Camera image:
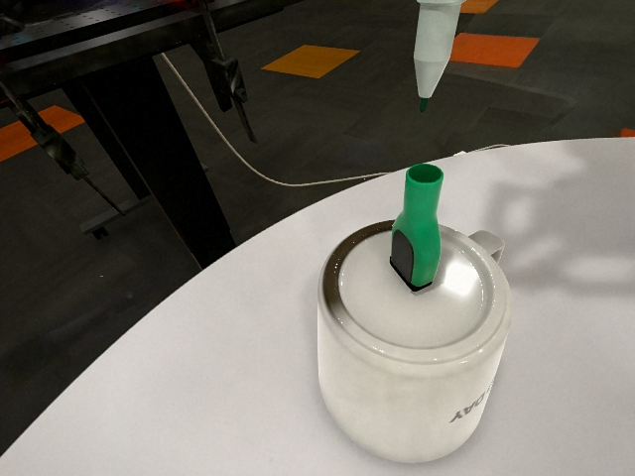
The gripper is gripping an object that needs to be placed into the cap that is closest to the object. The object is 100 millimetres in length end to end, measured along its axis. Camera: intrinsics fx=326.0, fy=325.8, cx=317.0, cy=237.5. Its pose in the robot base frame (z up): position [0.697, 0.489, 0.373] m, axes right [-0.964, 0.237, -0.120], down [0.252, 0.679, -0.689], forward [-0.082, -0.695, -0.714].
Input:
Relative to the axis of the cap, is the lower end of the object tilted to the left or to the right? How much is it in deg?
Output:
3° left
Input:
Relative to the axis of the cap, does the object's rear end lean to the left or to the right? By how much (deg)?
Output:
3° right
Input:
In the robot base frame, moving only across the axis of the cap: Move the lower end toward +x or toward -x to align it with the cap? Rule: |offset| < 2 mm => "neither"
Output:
neither
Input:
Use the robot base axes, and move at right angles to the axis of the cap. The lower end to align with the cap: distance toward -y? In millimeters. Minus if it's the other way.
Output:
-3.3
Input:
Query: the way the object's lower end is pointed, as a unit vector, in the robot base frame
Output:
[0.09, 0.04, -1.00]
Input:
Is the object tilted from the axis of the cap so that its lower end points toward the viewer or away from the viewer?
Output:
toward
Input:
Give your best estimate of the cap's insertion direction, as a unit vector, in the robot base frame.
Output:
[0.00, 0.00, -1.00]
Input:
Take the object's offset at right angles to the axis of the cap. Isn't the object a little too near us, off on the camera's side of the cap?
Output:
No
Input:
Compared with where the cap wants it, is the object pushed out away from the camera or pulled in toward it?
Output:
Pushed out
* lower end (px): (421, 115)
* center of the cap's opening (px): (424, 173)
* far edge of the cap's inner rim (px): (425, 164)
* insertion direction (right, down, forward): [0.12, 0.69, 0.71]
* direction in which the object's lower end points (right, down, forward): [0.05, 0.74, 0.68]
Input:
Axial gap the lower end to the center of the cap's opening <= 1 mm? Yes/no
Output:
no
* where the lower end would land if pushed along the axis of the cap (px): (415, 168)
